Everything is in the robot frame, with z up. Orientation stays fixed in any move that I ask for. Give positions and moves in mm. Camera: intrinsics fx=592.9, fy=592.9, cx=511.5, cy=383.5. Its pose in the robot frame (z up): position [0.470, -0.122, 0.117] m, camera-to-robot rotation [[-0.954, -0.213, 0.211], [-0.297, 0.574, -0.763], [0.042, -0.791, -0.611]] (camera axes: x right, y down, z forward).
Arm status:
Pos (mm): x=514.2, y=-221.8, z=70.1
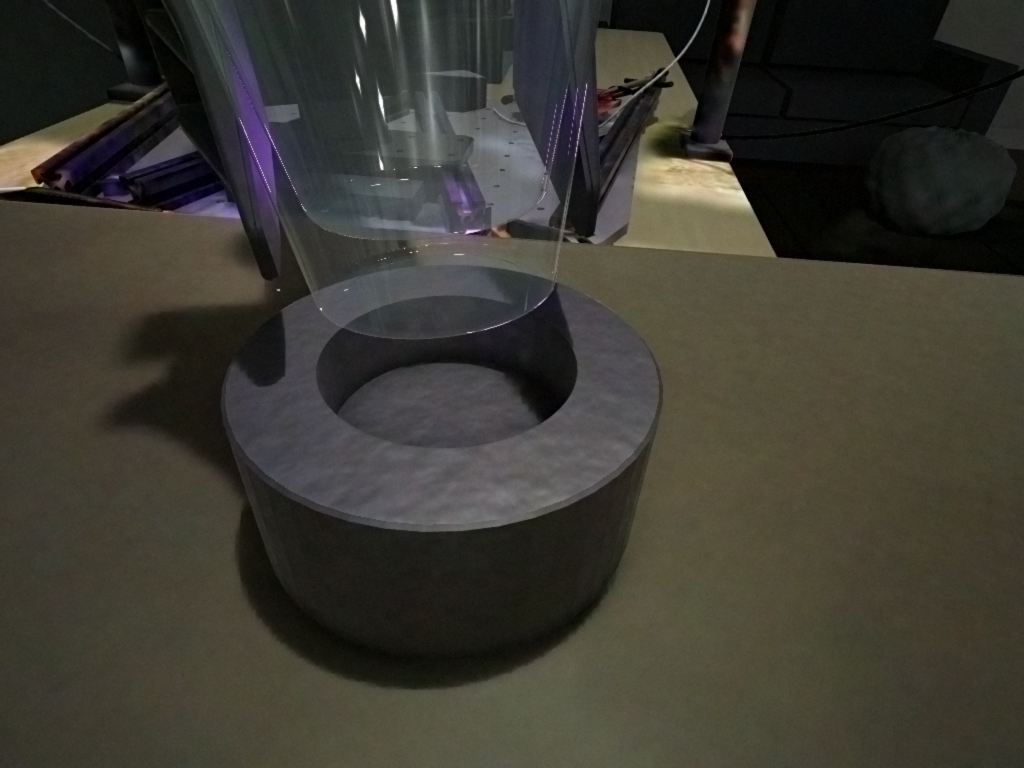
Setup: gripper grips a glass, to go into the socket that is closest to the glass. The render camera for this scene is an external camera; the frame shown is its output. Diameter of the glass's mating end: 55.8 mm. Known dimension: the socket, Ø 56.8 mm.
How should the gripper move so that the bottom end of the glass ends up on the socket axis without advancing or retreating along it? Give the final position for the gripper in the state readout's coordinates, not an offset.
x=510.7, y=-218.4, z=70.1
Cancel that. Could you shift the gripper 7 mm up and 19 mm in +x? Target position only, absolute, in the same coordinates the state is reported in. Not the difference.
x=533.2, y=-221.8, z=77.1
